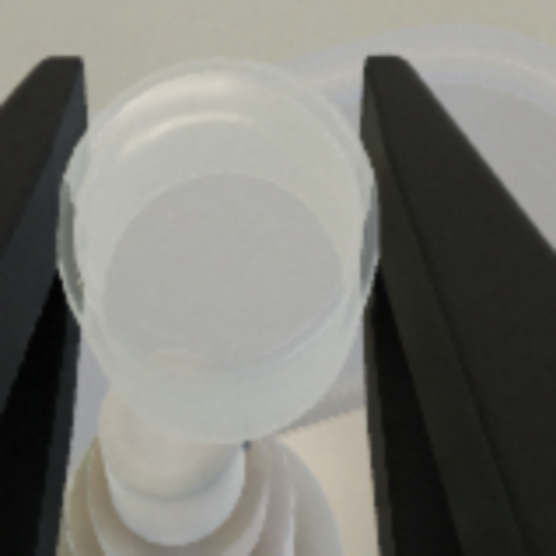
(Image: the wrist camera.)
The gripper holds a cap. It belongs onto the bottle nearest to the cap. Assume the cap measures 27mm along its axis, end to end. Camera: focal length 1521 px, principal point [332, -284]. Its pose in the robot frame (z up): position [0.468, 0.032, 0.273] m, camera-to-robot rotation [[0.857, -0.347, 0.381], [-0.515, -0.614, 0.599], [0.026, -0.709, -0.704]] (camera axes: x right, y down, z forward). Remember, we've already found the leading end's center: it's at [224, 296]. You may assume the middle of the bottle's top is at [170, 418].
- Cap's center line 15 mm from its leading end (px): [221, 252]
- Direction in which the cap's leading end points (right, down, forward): [-0.05, 0.53, 0.85]
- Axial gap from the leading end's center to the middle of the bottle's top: 29.0 mm
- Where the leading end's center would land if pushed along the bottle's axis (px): [231, 433]
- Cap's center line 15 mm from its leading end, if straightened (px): [219, 205]
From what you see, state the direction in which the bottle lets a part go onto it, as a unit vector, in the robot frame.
[0.00, 0.00, -1.00]
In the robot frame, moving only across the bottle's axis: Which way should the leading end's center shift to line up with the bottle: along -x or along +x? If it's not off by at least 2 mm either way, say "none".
-x
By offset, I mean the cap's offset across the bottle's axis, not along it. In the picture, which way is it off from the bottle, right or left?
right
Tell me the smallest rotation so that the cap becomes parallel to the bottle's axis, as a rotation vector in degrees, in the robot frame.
[-12, 6, 0]
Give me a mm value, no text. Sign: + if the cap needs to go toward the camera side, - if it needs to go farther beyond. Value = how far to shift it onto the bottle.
-2.1
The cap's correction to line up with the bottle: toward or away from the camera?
Away
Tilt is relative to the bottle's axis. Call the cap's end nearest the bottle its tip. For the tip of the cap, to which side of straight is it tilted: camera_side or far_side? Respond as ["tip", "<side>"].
["tip", "far_side"]
